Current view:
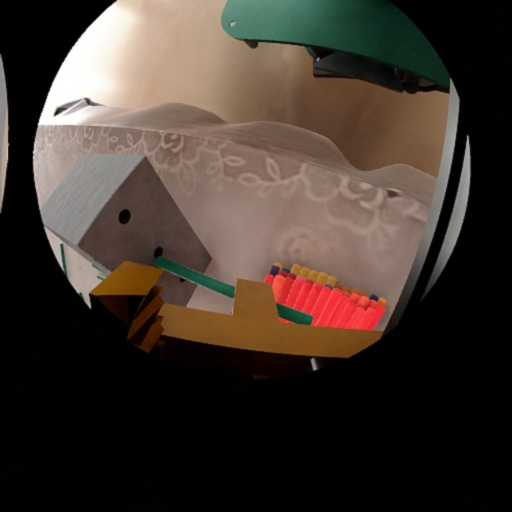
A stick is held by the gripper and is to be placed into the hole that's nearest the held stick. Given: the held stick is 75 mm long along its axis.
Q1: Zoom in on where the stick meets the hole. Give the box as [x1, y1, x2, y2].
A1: [120, 220, 220, 320]
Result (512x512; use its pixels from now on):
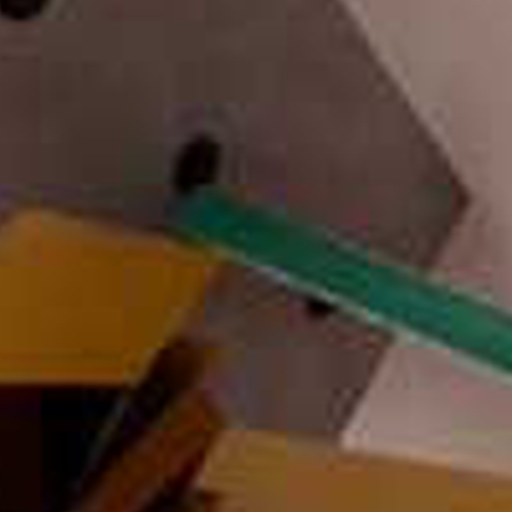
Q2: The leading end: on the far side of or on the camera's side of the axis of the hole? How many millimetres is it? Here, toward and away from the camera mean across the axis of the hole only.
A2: Camera's side, 0.8 mm
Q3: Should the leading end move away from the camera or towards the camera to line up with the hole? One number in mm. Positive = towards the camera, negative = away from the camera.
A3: -0.8
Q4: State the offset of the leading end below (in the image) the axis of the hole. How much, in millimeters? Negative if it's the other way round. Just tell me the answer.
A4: 3.7
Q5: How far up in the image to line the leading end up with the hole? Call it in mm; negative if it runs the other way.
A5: 3.7
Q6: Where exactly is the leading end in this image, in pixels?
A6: [194, 208]
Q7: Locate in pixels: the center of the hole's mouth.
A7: [196, 167]
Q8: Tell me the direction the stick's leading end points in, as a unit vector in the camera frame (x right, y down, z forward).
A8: [-0.90, -0.30, 0.32]
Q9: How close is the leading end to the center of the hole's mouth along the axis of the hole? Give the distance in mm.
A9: 2.4 mm
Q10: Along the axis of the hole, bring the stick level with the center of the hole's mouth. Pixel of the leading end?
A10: [177, 201]
